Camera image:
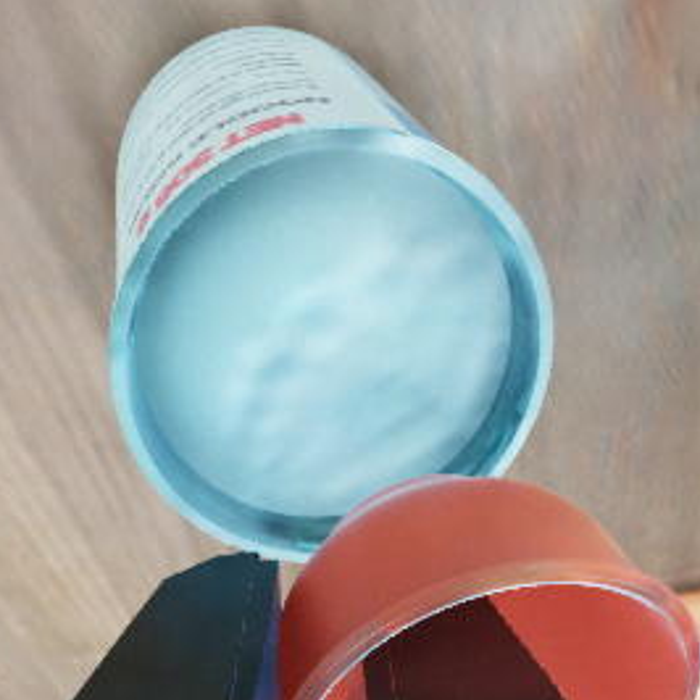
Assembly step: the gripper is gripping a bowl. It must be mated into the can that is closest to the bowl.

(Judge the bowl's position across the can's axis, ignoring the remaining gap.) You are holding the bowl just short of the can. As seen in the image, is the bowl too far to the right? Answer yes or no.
Yes
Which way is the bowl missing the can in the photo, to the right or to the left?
It's missing it to the right.
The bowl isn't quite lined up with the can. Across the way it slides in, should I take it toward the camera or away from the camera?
toward
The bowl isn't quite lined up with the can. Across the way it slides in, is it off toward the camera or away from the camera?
away
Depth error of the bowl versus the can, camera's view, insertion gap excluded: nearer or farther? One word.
farther
